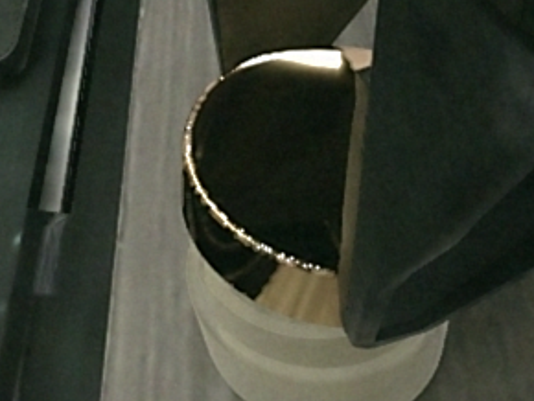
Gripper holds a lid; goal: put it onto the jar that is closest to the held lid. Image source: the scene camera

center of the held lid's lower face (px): (327, 200)
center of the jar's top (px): (310, 225)
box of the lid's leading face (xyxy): [181, 100, 485, 328]
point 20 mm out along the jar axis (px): (305, 164)
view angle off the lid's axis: 41 degrees
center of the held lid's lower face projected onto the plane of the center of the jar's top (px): (327, 218)
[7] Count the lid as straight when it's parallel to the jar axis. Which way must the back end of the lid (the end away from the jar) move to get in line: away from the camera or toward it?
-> Toward it
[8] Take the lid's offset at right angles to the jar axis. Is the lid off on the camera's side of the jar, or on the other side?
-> the other side
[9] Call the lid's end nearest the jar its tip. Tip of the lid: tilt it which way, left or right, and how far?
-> 10° to the right
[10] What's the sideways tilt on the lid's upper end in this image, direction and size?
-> Right, 10°
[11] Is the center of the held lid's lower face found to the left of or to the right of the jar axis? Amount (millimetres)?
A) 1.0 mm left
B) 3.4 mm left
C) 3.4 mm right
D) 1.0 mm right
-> C
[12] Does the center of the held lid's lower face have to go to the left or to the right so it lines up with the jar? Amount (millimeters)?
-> left, 3.4 mm
